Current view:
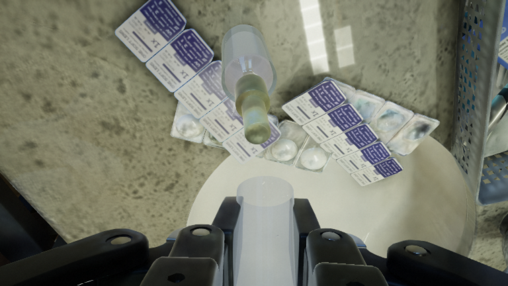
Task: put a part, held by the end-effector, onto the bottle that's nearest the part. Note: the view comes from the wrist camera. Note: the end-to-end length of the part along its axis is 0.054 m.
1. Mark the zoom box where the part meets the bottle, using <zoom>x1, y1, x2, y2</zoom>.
<zoom>150, 56, 380, 286</zoom>
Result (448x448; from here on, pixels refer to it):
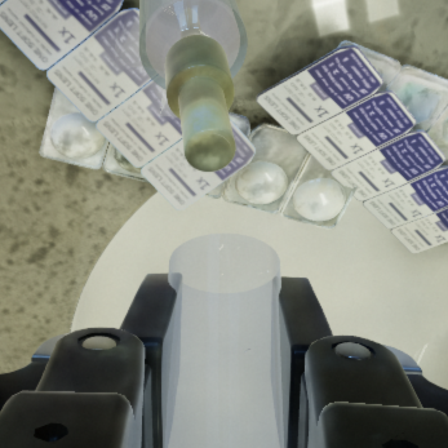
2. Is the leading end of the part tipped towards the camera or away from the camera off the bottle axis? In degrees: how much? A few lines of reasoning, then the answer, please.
If it were straight, the part would be seen about 42° from end-on
It's seen about 57° from end-on
Its back end leans 57 - 42 = 15° away from the camera, so its leading end points towards the camera
Final answer: 15° towards
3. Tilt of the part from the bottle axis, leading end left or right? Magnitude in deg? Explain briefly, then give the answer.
Leading end at [224, 264]
30 mm back along its center line: [223, 422]
If it were straight, that would be at [243, 396]
The difference has a component of 24.5 px left
At about 6.36 px/mm, that's 24.5 / 6.36 = 3.9 mm
Its back end leans asin(3.9 / 30) = 7° that way, so its leading end points right
Final answer: 7° right
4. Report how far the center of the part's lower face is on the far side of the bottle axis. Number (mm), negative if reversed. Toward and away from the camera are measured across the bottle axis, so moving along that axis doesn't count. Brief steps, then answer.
Leading end at [224, 264], bottle at [210, 152]
Gap along the axis ≈ 32.6 mm
Pushed straight on, it lands at [210, 170]
Its miss has a component of 18.1 px away from the camera
Scale that way ≈ 3.61 px/mm
Offset = 18.1 / 3.61 = 5.0 mm
Final answer: +5.0
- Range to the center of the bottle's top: 14.8 cm
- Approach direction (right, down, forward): [-0.07, -0.55, 0.83]
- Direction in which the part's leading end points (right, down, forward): [0.03, -0.75, 0.66]
